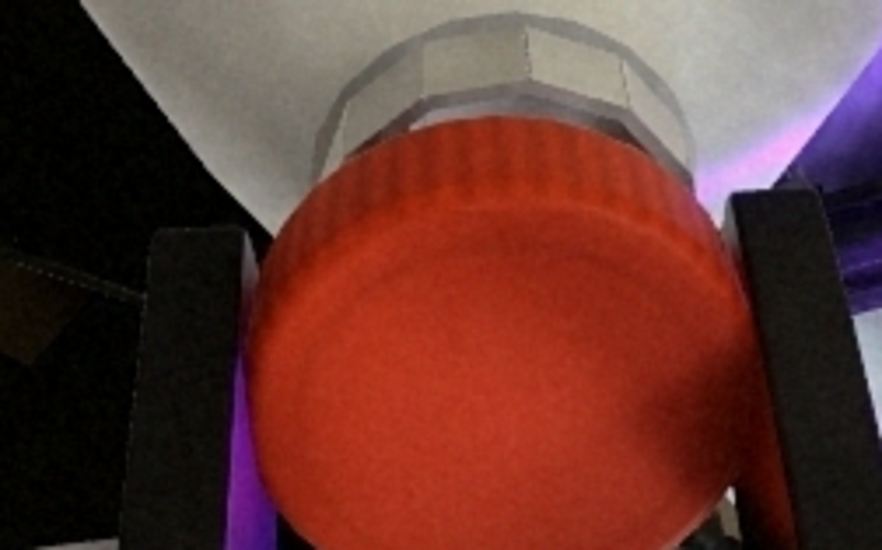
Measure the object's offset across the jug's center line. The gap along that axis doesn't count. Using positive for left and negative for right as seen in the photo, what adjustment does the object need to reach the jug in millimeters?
-1.6 mm

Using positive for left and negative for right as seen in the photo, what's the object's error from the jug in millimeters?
+1.6 mm

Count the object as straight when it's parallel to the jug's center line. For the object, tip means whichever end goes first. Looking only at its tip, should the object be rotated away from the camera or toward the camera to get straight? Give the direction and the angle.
Toward the camera, 5°

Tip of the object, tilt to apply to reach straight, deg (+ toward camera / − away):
5°

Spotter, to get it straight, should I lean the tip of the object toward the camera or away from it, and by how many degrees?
Toward the camera, 5°
